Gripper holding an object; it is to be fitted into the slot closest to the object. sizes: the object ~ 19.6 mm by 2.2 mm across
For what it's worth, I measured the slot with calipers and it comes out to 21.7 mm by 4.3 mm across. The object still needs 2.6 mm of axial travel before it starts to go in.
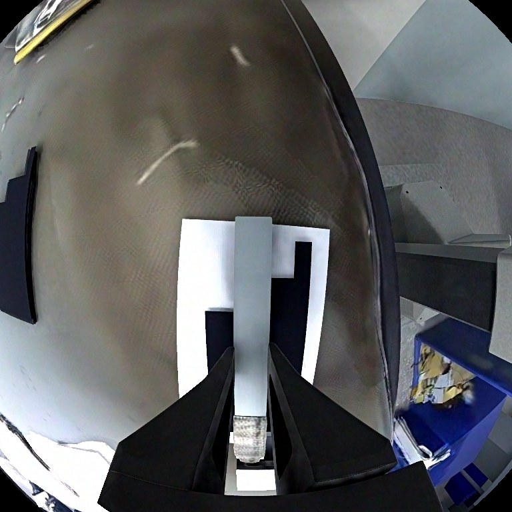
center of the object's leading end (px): [249, 461]
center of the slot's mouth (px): [262, 463]
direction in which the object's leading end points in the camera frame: [-0.02, 1.00, 0.00]
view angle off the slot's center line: 34°
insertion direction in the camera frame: [-0.03, 1.00, 0.07]
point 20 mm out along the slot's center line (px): [263, 446]
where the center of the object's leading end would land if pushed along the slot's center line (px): [249, 463]
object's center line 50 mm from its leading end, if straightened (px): [250, 411]

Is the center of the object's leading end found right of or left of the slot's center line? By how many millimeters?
left, 8.2 mm

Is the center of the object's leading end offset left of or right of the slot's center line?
left

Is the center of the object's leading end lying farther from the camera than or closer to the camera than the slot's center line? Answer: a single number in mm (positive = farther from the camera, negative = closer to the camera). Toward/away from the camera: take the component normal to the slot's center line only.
-0.9

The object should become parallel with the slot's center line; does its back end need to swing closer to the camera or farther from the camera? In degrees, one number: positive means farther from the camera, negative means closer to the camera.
-4

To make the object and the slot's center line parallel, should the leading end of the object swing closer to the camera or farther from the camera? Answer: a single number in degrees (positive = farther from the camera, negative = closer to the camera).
4
